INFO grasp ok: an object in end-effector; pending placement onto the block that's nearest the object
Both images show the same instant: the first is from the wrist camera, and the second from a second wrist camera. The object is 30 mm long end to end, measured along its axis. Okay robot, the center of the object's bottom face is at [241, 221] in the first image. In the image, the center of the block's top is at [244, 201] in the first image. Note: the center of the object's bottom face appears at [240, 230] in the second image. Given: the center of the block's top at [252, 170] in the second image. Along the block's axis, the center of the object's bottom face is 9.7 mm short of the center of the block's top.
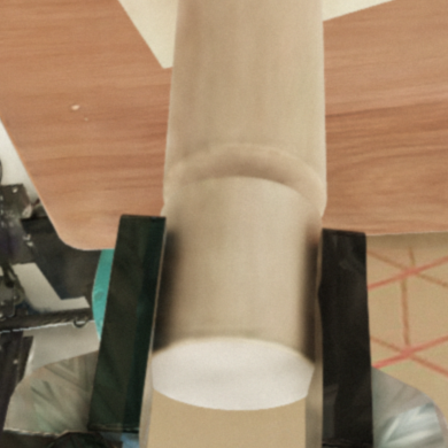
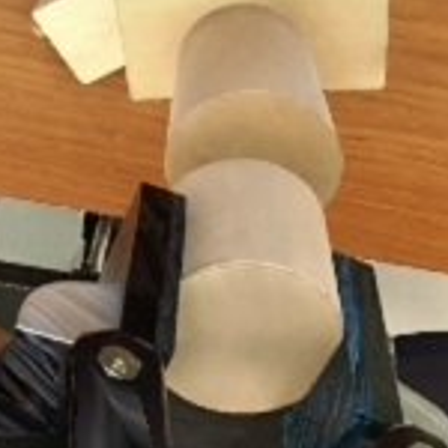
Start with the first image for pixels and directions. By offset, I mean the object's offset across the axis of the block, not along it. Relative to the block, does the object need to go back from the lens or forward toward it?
Back from the lens, 6.1 mm.

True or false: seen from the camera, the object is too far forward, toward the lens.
True

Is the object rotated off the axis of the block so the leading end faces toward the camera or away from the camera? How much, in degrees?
Toward, 5°

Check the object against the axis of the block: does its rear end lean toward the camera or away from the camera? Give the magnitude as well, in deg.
Away, 5°

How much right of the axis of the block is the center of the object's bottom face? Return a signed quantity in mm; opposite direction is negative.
-0.3
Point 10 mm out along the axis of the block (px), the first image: [242, 243]
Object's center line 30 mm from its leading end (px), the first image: [230, 378]
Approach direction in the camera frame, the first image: [0.03, -0.77, 0.63]
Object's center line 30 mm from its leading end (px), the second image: [244, 344]
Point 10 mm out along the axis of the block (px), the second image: [252, 204]
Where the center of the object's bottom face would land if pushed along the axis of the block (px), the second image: [241, 196]
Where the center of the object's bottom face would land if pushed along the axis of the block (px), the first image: [244, 180]
